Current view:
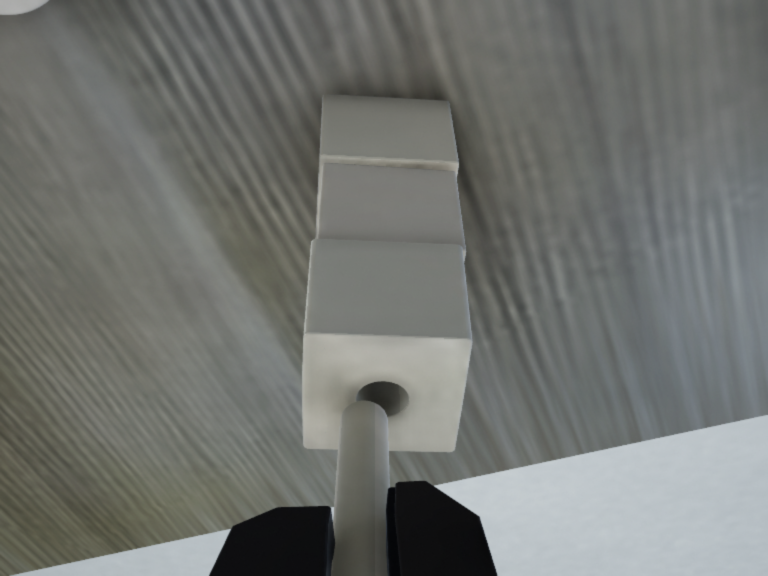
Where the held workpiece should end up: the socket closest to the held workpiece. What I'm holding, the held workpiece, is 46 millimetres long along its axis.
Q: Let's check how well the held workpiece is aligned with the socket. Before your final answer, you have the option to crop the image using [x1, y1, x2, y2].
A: [220, 306, 490, 576]
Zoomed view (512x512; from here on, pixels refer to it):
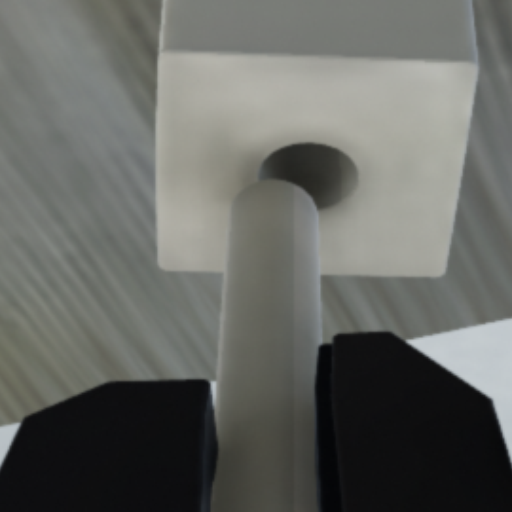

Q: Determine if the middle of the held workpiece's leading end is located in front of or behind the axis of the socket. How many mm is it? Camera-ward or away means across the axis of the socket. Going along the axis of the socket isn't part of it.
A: behind, 3.0 mm

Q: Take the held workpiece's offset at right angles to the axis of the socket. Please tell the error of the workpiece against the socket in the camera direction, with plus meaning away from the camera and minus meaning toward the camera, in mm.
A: +3.0 mm

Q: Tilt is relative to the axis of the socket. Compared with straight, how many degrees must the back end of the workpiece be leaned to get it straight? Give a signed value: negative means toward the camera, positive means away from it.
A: +18.3°

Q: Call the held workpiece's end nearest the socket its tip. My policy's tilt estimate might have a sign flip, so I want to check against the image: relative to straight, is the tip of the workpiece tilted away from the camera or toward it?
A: The tip is tilted away from the camera.

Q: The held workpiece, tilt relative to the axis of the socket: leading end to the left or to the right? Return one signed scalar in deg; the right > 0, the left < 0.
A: 0.3

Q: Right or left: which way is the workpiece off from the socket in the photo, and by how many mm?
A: Left, 3.4 mm

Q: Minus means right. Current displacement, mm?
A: 3.4 mm
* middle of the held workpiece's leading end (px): (272, 216)
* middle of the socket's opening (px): (308, 178)
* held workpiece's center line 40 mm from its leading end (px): (267, 503)
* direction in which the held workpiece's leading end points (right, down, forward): [-0.01, -0.39, 0.92]
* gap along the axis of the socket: 2.1 mm
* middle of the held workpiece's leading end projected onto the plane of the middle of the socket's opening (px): (273, 199)
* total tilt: 18.3°
